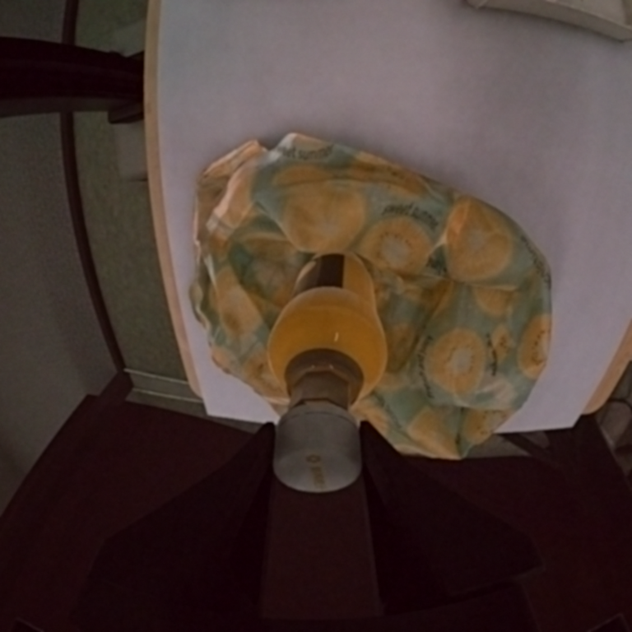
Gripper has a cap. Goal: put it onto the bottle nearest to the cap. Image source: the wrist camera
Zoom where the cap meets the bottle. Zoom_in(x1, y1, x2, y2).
zoom_in(230, 370, 390, 530)
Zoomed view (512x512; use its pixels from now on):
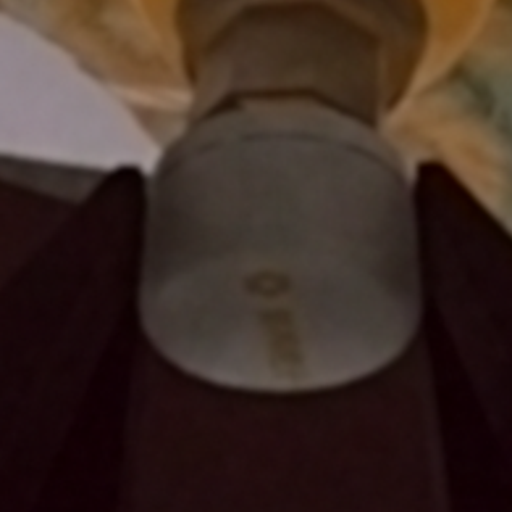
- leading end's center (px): (281, 193)
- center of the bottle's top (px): (285, 157)
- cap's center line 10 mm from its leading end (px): (280, 262)
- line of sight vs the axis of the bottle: 49 deg
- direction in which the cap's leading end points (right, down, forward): [0.01, -0.52, 0.86]
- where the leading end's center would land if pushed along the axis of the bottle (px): (286, 148)
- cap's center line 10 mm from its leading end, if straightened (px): (272, 261)
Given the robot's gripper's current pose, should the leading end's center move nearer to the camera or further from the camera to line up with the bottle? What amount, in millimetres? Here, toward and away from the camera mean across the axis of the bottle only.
1.7 mm further
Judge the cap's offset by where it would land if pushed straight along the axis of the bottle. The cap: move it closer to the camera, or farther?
Farther
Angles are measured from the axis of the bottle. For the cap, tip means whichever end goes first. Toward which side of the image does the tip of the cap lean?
Left
